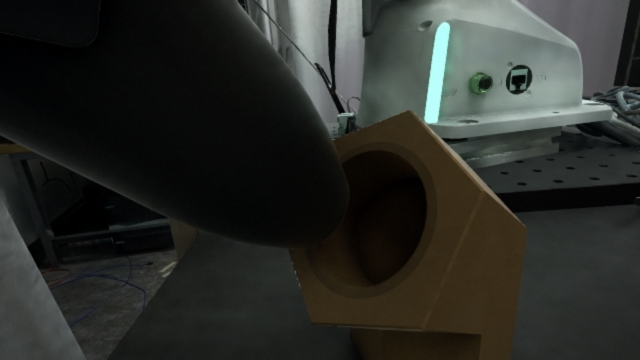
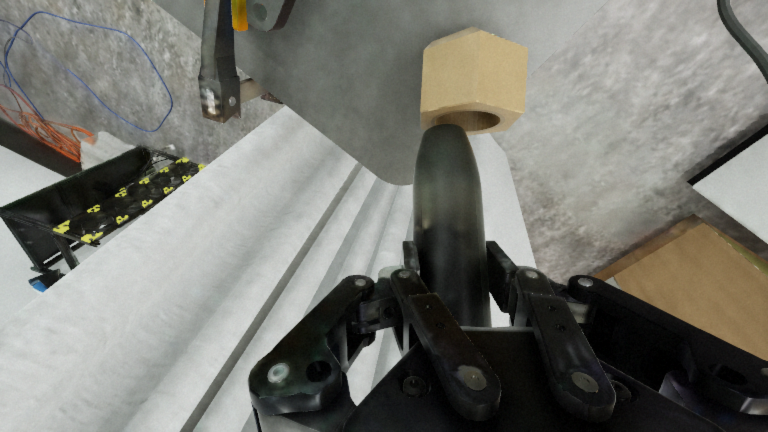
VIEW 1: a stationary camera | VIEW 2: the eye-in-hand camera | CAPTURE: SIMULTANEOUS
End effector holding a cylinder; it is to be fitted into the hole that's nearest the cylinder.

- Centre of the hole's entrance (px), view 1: (360, 215)
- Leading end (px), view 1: (311, 208)
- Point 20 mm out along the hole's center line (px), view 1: (308, 191)
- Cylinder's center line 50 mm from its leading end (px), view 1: (161, 85)
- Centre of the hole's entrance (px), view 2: (466, 122)
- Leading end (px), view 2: (443, 132)
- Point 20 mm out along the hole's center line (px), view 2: (464, 156)
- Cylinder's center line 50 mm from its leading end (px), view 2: (447, 213)
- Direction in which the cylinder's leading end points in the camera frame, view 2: [0.00, -0.98, 0.21]
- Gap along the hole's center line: 5.2 mm
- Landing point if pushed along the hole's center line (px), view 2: (443, 124)
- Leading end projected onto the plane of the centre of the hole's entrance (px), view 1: (323, 213)
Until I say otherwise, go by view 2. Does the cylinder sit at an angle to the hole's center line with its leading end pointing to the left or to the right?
Left
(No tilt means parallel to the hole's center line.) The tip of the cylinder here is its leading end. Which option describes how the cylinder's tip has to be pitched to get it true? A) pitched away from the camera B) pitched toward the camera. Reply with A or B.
B
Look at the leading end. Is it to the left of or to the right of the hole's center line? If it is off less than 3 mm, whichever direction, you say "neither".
Left
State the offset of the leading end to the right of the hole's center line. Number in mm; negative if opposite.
-13.0
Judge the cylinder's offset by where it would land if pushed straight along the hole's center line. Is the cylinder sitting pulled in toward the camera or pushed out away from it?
Pushed out away from the camera, 2.8 mm.
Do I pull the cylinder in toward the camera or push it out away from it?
Pull it in toward the camera, 2.8 mm.
